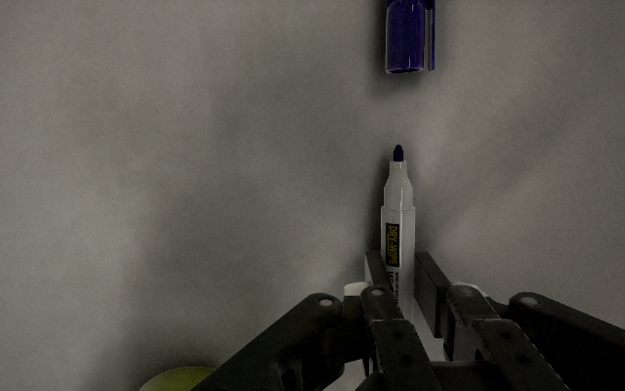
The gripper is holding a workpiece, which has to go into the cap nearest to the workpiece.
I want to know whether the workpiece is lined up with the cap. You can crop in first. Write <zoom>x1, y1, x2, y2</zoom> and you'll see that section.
<zoom>300, 50, 470, 220</zoom>
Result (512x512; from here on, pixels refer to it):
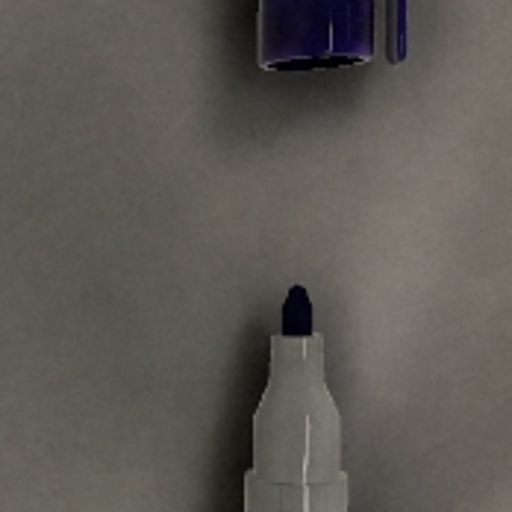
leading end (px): (297, 283)
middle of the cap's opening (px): (314, 62)
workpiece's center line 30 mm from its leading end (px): (295, 484)
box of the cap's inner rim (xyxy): [266, 55, 364, 69]
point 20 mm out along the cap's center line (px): (311, 209)
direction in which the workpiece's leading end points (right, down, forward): [-0.04, -0.98, -0.19]
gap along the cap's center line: 30.6 mm
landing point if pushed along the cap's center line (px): (301, 63)
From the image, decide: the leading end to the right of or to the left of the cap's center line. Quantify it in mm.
left, 1.8 mm
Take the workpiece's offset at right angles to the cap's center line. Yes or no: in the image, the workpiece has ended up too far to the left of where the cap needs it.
Yes
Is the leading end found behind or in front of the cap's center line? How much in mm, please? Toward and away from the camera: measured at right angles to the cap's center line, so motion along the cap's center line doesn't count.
Unclear from this view: probably between 3.0 mm in front and 10.0 mm behind. A closer look or another angle would help.
